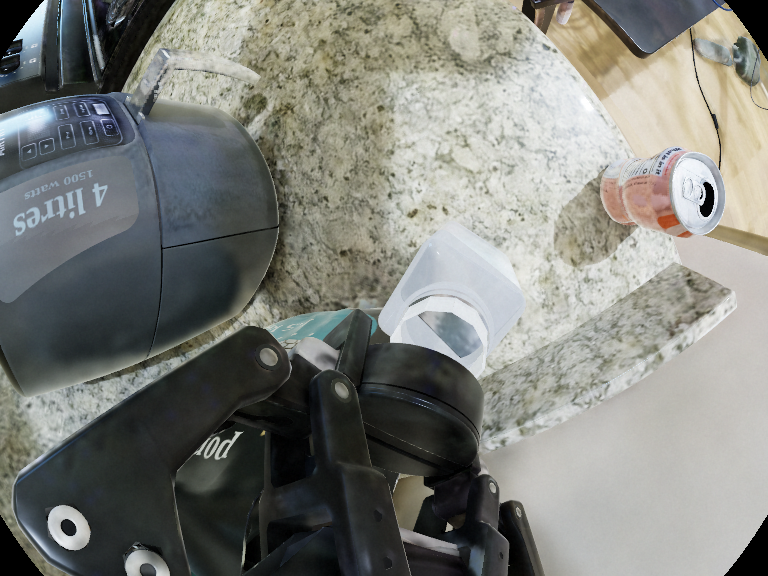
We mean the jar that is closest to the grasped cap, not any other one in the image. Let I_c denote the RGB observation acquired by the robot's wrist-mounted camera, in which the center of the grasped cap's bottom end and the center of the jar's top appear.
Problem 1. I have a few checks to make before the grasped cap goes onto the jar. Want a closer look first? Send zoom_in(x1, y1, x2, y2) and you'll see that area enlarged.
zoom_in(210, 210, 520, 520)
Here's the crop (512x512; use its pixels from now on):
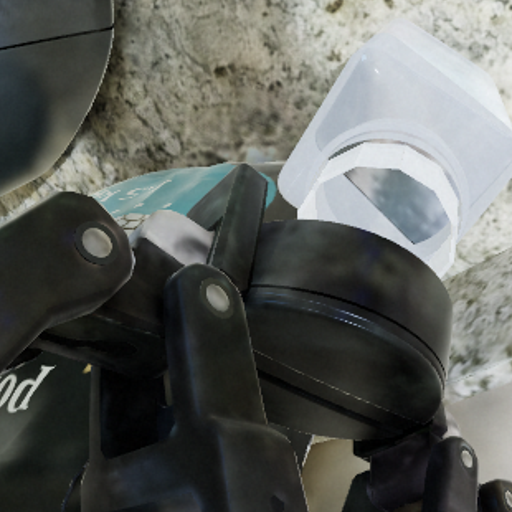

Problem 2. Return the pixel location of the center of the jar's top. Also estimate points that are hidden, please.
(375, 238)

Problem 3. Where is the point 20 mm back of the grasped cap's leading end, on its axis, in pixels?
(305, 385)

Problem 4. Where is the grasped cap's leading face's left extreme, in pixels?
(214, 269)

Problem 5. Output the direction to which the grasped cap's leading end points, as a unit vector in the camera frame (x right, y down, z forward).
[0.29, -0.55, 0.79]

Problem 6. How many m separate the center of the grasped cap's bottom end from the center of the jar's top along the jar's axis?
0.0388 m

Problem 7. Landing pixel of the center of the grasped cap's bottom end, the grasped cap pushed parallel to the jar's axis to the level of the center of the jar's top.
(361, 223)

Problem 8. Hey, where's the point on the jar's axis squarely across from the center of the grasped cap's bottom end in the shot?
(348, 323)

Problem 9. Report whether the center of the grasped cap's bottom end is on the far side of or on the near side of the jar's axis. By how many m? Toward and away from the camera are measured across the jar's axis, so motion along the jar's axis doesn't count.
Near side, 0.0029 m

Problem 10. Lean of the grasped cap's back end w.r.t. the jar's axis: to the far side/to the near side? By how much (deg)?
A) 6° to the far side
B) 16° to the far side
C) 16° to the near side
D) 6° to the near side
B
